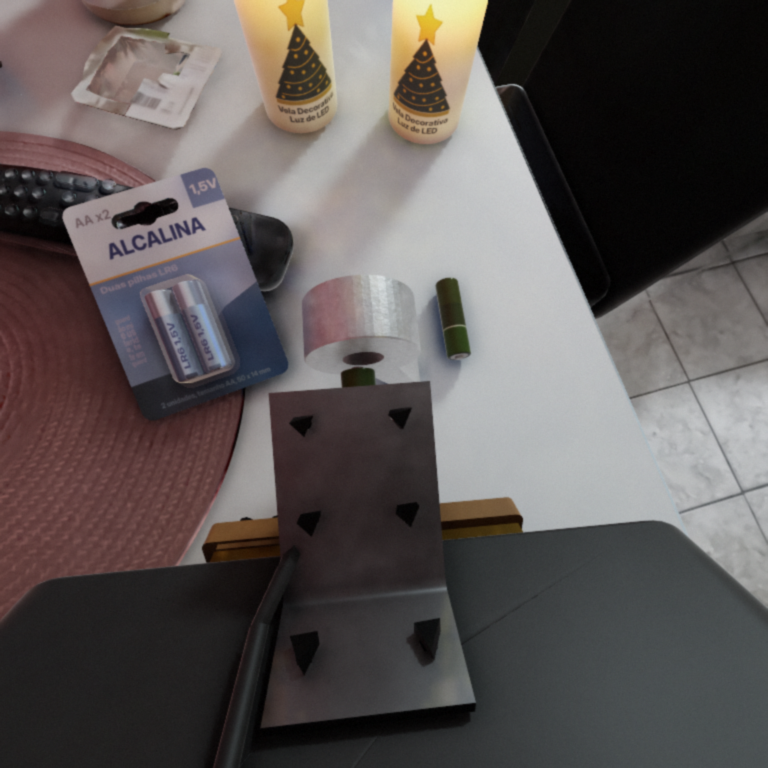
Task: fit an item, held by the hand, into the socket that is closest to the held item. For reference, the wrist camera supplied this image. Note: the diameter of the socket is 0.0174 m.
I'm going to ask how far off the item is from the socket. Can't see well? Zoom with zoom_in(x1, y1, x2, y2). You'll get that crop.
zoom_in(310, 330, 410, 430)
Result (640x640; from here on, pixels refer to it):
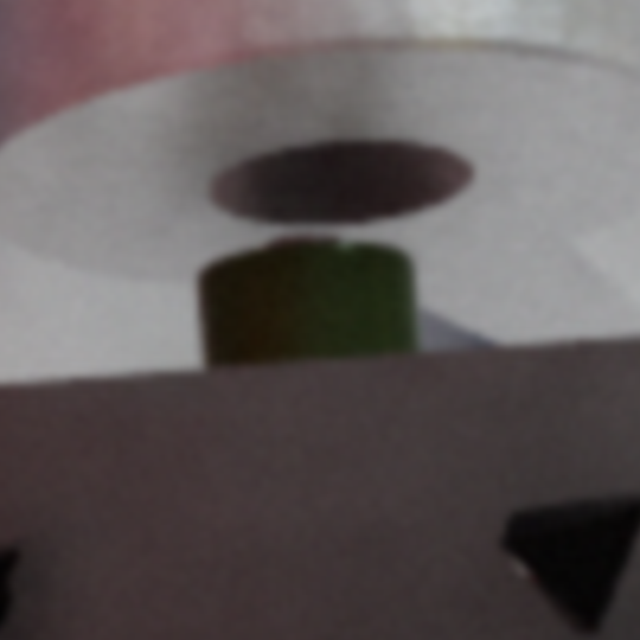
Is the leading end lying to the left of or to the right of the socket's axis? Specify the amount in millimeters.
Left, 2.7 mm
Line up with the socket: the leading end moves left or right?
Right
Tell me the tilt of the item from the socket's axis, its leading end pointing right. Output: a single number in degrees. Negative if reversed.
0
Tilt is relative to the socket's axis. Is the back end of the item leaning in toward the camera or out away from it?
away
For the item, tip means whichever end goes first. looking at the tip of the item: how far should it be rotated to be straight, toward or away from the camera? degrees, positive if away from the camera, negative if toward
+6°
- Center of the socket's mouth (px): (341, 185)
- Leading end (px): (303, 240)
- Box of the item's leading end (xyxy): [201, 218, 404, 261]
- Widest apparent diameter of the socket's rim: 266 px
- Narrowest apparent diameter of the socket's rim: 83 px
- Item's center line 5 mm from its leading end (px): (309, 316)
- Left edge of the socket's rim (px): (207, 195)
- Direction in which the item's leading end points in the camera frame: [-0.09, -0.98, 0.15]
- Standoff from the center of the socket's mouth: 3.5 mm
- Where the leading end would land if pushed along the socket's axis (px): (299, 188)
